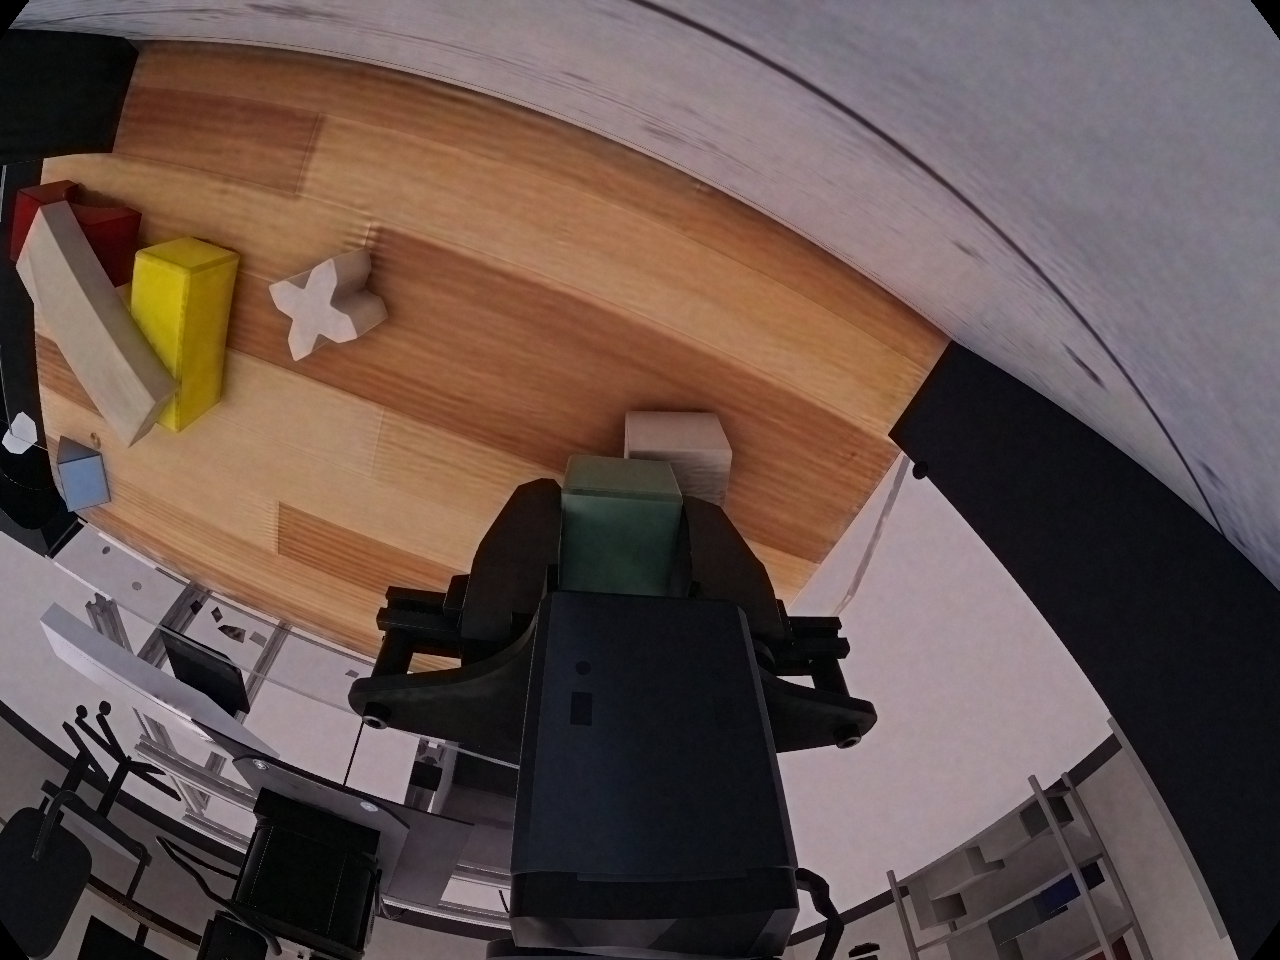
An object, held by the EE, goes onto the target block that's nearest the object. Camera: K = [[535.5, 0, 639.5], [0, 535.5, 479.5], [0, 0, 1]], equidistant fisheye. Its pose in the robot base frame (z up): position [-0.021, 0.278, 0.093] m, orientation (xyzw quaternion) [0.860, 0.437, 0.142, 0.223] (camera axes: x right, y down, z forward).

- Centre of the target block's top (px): (677, 494)
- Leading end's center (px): (615, 505)
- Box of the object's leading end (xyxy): [563, 452, 670, 553]
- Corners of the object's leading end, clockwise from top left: (569, 452), (670, 460), (658, 553), (563, 547)
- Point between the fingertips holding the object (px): (616, 518)
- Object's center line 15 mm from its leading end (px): (616, 526)
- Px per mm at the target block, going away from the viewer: 2.8
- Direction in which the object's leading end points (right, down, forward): [-0.07, -0.33, 0.94]
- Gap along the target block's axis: 3 mm
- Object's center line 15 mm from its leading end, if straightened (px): (616, 535)
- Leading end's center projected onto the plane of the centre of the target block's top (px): (615, 499)
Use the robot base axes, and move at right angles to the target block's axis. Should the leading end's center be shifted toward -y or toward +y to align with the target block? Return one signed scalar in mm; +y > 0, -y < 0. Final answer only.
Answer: 16
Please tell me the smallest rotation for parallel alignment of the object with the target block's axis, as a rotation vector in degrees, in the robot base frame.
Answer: [7, 9, 0]
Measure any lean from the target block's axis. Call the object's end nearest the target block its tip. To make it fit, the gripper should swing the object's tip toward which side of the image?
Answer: Right
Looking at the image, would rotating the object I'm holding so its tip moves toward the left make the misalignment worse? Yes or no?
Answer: Yes
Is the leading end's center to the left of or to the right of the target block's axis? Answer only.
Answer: Left
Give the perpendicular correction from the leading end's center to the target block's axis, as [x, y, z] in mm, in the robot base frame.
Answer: [9.8, 15.9, 0.0]
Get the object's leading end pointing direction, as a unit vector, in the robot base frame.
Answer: [0.15, -0.13, -0.98]
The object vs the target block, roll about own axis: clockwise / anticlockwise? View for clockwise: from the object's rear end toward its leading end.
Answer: Clockwise
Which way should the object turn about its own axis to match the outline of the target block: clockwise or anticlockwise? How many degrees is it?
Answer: 4° anticlockwise
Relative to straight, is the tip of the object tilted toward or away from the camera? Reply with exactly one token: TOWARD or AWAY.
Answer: AWAY
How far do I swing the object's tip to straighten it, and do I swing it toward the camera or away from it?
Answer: 11°, toward the camera
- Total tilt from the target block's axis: 11°
